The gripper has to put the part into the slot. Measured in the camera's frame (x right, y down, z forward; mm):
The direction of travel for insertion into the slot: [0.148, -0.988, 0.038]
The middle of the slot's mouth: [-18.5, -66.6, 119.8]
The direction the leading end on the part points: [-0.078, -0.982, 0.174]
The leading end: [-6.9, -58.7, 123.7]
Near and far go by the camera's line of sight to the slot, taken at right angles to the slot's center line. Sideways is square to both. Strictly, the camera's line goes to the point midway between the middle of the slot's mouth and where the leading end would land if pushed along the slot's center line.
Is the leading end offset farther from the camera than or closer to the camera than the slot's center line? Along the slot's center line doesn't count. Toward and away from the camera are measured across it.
Farther

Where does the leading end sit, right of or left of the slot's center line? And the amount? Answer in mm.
Right, 13.1 mm

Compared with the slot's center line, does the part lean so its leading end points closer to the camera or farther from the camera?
Farther

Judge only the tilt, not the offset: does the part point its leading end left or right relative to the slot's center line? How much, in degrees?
Left, 11°
